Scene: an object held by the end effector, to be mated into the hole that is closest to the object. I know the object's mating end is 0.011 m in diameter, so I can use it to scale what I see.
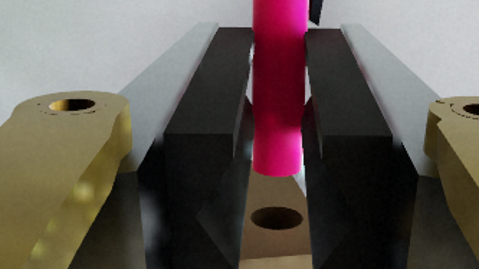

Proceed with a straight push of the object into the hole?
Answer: No. Move the object 4.3 mm away from the camera. Then push it straight in.
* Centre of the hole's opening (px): (276, 217)
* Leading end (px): (277, 167)
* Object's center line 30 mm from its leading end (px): (279, 25)
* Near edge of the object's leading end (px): (276, 176)
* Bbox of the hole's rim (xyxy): [250, 206, 302, 229]
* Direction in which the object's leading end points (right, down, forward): [-0.01, 0.89, 0.46]
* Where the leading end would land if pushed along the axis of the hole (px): (275, 226)
